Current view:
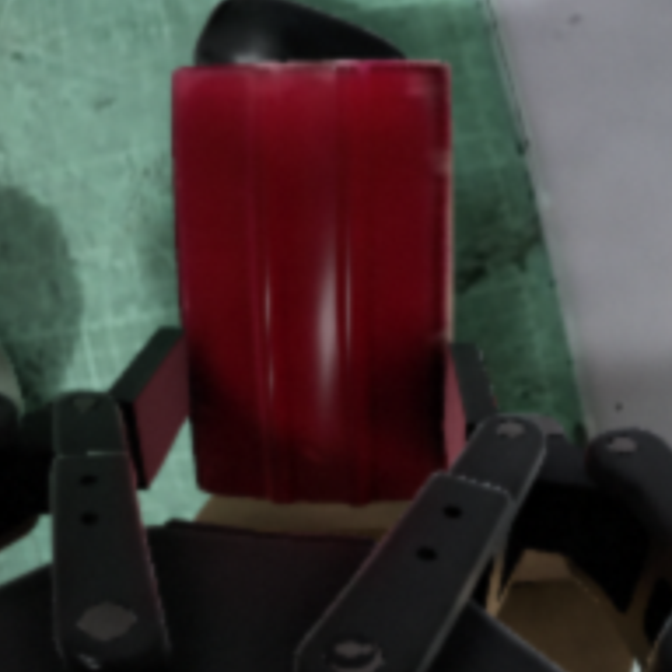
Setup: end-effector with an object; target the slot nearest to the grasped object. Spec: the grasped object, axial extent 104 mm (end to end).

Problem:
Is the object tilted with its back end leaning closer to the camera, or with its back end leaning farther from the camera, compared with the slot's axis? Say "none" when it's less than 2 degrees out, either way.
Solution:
Closer
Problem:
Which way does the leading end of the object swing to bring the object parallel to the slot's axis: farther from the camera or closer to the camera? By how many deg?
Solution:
Closer, 9.3 degrees
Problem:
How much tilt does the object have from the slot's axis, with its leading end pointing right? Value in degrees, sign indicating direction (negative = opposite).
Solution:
-0.8
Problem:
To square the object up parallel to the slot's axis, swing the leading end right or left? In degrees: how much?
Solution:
Right, 0.8 degrees
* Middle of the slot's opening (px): (380, 535)
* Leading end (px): (320, 502)
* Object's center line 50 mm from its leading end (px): (311, 307)
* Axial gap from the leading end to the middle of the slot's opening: 8 mm
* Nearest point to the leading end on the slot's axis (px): (379, 505)
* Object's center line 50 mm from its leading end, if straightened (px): (309, 301)
